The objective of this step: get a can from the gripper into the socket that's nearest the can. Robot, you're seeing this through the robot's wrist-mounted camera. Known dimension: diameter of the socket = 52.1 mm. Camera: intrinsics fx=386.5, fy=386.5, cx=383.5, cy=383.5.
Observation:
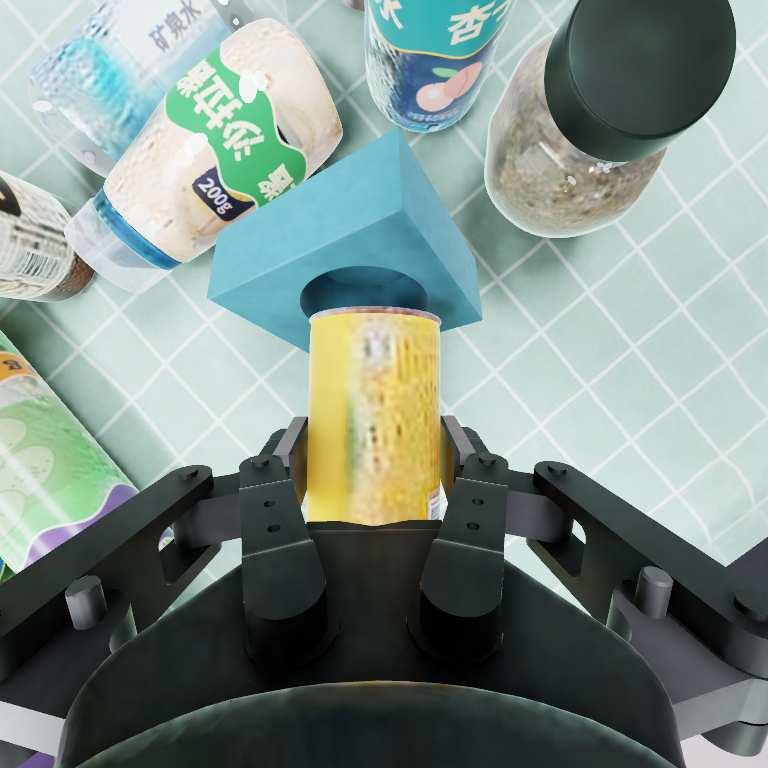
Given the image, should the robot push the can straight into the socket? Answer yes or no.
No. Swing the can's back end 19° to the near side, pivoting on its leading end. Shift the can 4.3 mm left and 6.2 mm to the far side. Then slide it straight in.
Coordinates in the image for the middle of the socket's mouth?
[364, 306]
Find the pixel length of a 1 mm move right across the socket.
2.4
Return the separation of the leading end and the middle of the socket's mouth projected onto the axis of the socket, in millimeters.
10.2
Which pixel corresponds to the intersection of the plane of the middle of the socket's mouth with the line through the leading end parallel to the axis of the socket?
[375, 298]
